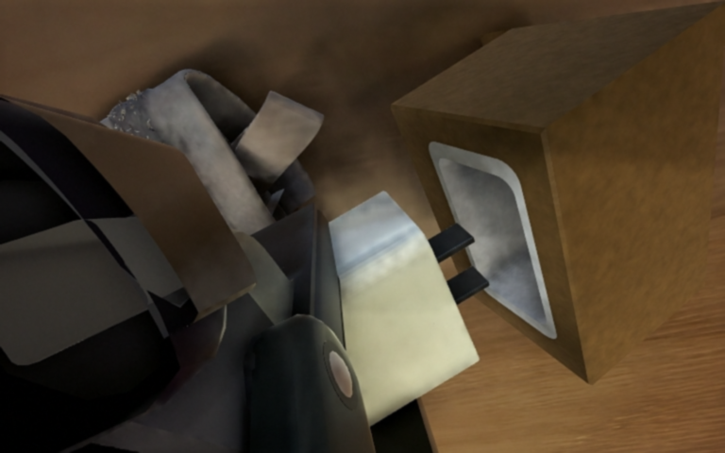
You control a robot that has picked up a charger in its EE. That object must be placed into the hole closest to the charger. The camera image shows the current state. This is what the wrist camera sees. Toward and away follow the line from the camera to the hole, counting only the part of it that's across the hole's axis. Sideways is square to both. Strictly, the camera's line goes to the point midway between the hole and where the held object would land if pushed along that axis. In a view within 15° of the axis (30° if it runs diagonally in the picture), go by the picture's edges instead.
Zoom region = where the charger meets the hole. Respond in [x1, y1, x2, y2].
[270, 50, 610, 390]
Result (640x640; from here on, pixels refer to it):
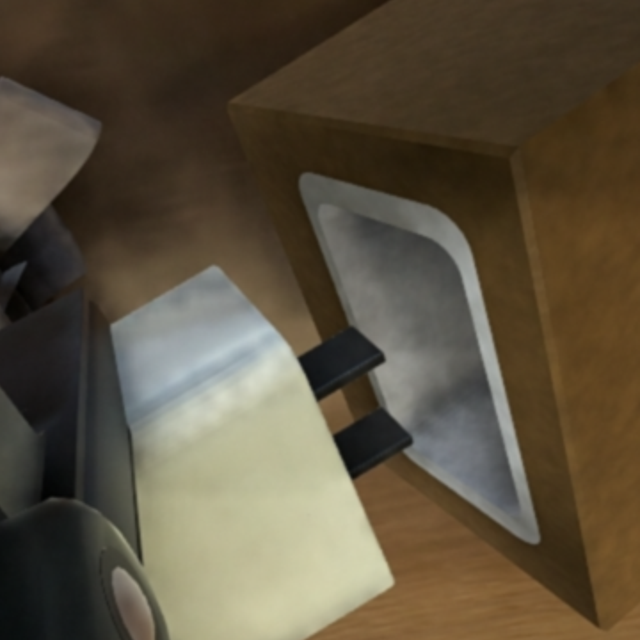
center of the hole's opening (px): [419, 365]
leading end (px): [384, 385]
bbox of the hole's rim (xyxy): [310, 198, 525, 527]
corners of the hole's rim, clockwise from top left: [310, 198], [453, 245], [525, 527], [398, 438]
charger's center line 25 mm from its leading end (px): [180, 506]
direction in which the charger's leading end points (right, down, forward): [0.86, -0.51, 0.04]
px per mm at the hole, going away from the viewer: 3.7
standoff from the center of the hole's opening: 5.5 mm
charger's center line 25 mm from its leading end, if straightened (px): [193, 527]
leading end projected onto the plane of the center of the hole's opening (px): [423, 355]
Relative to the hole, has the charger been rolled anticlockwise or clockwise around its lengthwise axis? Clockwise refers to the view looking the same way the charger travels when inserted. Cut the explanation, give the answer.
clockwise
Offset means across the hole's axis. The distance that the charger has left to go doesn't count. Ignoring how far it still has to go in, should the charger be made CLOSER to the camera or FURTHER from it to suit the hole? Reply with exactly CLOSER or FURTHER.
FURTHER
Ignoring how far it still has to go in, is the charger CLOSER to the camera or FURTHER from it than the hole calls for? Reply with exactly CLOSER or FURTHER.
CLOSER
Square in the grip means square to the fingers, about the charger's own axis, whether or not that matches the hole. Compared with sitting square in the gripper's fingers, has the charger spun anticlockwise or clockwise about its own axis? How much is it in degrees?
clockwise, 8°
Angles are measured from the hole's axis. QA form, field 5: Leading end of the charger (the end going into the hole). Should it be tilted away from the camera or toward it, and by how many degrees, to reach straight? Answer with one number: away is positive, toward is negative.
6°
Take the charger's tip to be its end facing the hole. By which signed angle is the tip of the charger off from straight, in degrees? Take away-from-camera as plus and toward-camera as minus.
-6°
